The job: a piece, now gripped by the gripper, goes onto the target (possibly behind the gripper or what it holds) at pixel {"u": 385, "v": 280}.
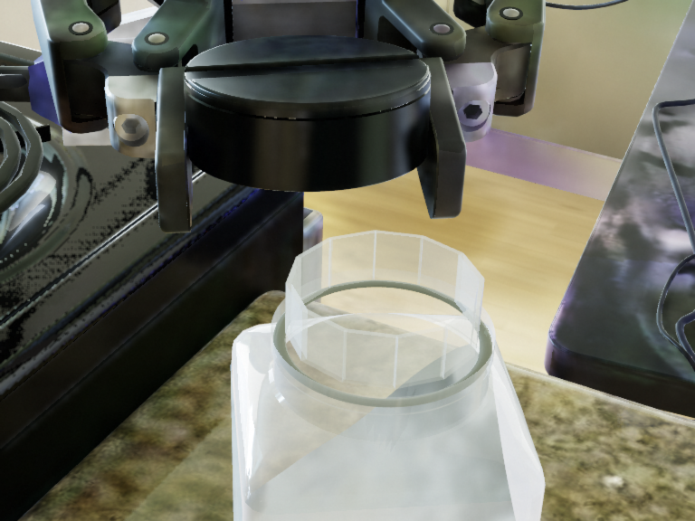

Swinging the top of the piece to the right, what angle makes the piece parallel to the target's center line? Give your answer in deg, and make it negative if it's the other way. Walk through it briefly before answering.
Bottom at (308, 148)
10 mm back along its center line: (307, 106)
If it were straight, that would be at (308, 108)
The difference has a component of 1.2 px to the left
At about 4.44 px/mm, that's 1.2 / 4.44 = 0.3 mm
Its top leans asin(0.3 / 10) = 2° that way, so its bottom points to the right
=> 2
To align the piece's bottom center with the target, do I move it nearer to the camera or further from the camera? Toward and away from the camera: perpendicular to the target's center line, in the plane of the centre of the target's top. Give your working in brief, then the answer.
Bottom at (308, 148), target at (385, 280)
Gap along the axis ≈ 37.5 mm
Pushed straight on, it lands at (305, 286)
Its miss has a component of 7.9 px nearer to the camera
Scale that way ≈ 2.21 px/mm
Offset = 7.9 / 2.21 = 3.6 mm
=> further
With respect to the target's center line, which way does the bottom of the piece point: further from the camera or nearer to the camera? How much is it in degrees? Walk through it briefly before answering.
Bottom at (308, 148)
10 mm back along its center line: (307, 106)
If it were straight, that would be at (308, 108)
The difference has a component of 2.5 px further from the camera
At about 1.92 px/mm, that's 2.5 / 1.92 = 1.3 mm
Its top leans asin(1.3 / 10) = 7° that way, so its bottom points nearer to the camera
=> nearer, 7 deg
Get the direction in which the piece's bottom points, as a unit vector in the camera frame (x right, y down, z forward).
[0.00, 0.91, 0.41]
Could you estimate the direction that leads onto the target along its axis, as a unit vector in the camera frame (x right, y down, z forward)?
[-0.03, 0.85, 0.53]
